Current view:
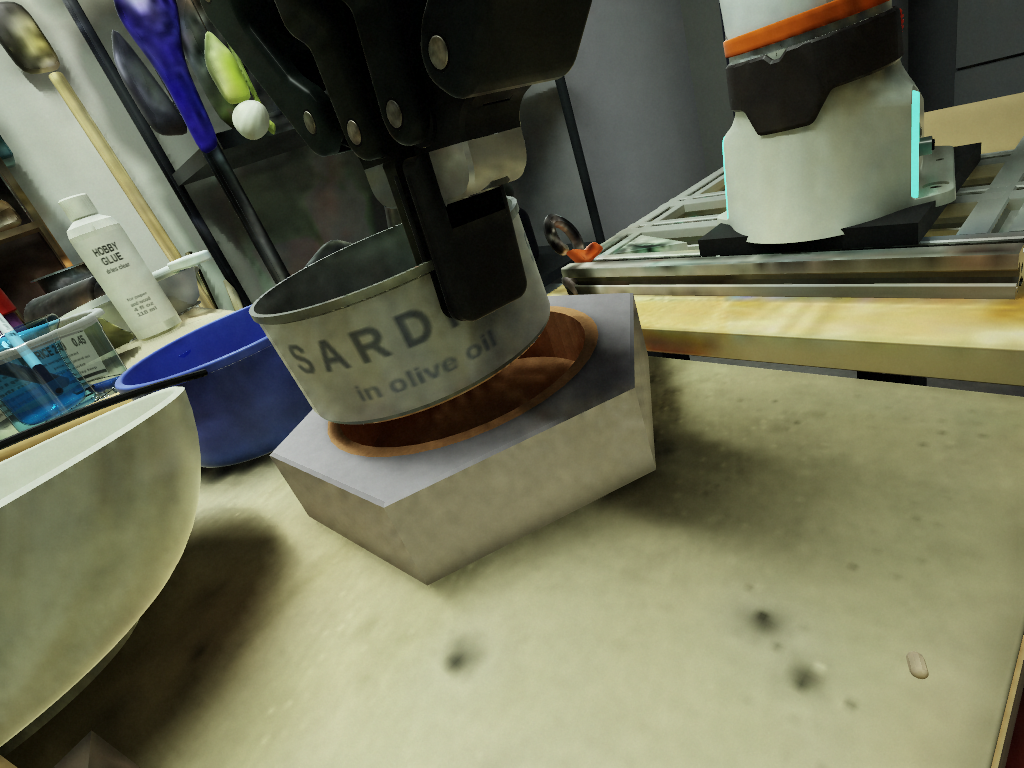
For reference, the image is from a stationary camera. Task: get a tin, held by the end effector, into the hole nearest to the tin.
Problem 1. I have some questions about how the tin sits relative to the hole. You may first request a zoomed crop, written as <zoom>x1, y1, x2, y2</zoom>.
<zoom>220, 30, 730, 540</zoom>
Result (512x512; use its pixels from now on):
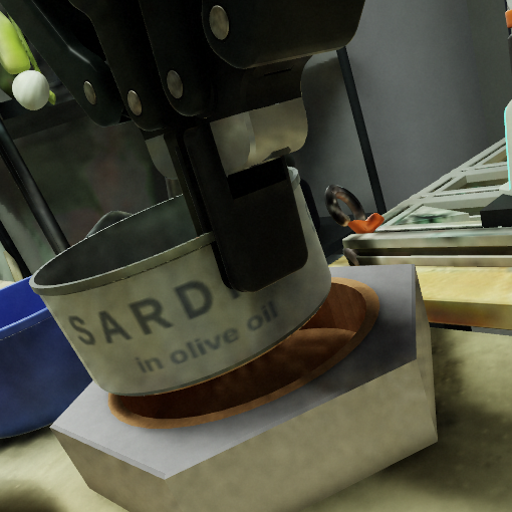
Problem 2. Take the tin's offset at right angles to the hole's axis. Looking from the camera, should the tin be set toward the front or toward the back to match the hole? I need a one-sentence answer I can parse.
It should be set toward the front.
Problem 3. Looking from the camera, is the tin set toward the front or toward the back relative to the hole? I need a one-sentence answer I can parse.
It is set toward the back.
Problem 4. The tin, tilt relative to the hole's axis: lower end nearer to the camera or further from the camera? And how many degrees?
1° further
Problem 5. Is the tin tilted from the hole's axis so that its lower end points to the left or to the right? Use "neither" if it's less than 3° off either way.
neither
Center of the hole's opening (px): (241, 339)
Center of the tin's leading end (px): (213, 321)
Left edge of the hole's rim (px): (119, 390)
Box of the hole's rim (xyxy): [120, 282, 366, 418]
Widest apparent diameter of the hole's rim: 262 px
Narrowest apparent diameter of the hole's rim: 99 px
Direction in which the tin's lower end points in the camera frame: [0.33, 0.83, 0.45]
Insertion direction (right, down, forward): [0.32, 0.85, 0.43]
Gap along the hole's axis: 7.8 mm
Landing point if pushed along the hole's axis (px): (222, 342)
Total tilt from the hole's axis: 2°
